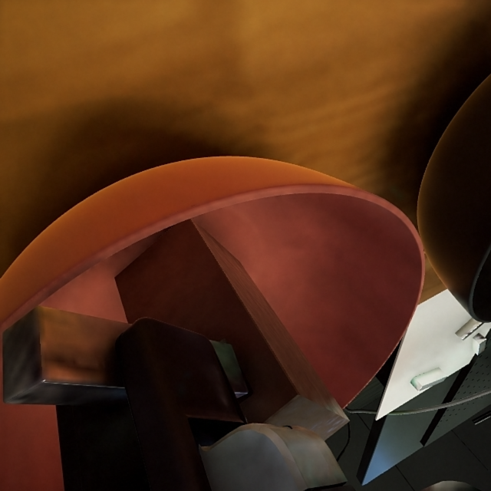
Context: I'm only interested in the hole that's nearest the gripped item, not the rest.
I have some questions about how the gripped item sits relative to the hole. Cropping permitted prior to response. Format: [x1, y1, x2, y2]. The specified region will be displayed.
[70, 221, 340, 491]
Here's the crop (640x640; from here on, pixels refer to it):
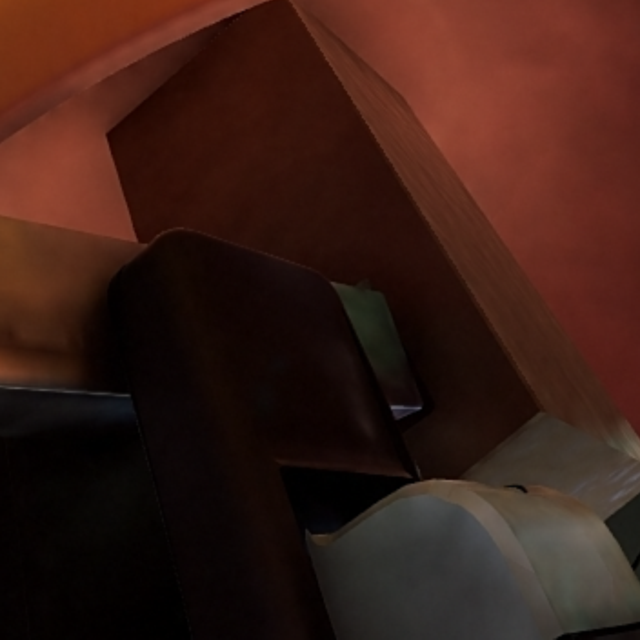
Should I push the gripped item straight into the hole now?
Not yet. Tilt the gripped item's tail end 10° toward the top of the picture and 3° away from the viewer, pivoting on its leading end. Twist it 12° anticlockwise, as seen from its tail end. Move the gripped item 2 mm toward the bottom of the picture and 5 mm away from the viewer. Then push it straight in.
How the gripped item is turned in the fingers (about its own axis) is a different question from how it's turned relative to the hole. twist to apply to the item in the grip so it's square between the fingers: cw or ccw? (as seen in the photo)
ccw
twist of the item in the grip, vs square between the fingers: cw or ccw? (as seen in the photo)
cw
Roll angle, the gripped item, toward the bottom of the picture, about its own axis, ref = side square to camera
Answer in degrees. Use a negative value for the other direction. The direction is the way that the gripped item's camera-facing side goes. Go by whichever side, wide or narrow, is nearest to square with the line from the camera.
-30
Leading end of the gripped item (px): [373, 364]
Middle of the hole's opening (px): [353, 376]
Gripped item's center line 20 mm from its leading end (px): [261, 354]
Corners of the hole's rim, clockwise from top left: [280, 348], [367, 275], [436, 407], [337, 488]
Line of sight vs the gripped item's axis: 33°
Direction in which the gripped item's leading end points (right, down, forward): [0.50, 0.33, 0.80]
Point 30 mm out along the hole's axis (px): [184, 304]
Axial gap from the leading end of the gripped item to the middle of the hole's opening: 4 mm
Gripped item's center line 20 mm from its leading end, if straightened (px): [267, 316]
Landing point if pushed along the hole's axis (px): [389, 372]
